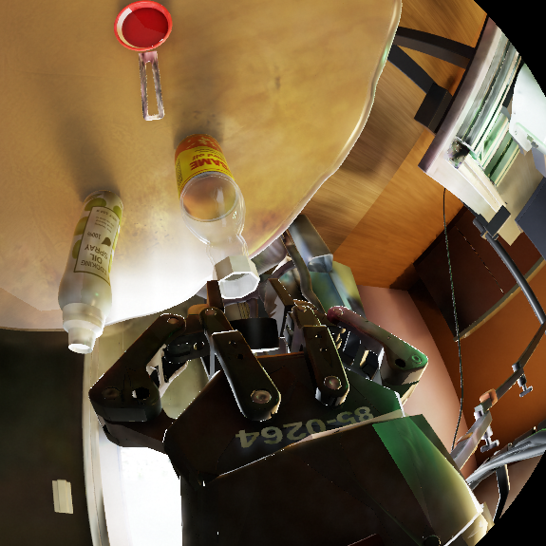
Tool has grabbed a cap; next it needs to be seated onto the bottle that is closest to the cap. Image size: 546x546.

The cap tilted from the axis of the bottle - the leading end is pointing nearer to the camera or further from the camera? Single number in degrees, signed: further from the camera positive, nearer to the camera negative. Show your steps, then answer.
Leading end at (247, 323)
10 mm back along its center line: (248, 339)
If it were straight, that would be at (251, 338)
The difference has a component of 1.9 px further from the camera
At about 0.66 px/mm, that's 1.9 / 0.66 = 2.9 mm
Its back end leans asin(2.9 / 10) = 17° that way, so its leading end points nearer to the camera
=> -17
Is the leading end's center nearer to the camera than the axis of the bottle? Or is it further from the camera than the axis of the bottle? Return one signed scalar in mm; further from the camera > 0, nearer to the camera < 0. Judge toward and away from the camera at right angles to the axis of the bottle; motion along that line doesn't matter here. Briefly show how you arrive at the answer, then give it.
Leading end at (247, 323), bottle at (237, 285)
Gap along the axis ≈ 28.2 mm
Pushed straight on, it lands at (236, 285)
Its miss has a component of 0.7 px nearer to the camera
Scale that way ≈ 0.87 px/mm
Offset = 0.7 / 0.87 = 0.8 mm
=> -0.8
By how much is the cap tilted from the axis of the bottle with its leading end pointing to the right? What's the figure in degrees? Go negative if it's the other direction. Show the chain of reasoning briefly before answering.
Leading end at (247, 323)
10 mm back along its center line: (248, 339)
If it were straight, that would be at (251, 338)
The difference has a component of 2.8 px to the left
At about 1.73 px/mm, that's 2.8 / 1.73 = 1.6 mm
Its back end leans asin(1.6 / 10) = 9° that way, so its leading end points to the right
=> 9
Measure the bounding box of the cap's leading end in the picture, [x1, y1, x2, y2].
[217, 316, 276, 328]
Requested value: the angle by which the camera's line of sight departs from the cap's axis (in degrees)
81
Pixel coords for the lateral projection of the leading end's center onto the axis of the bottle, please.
(247, 323)
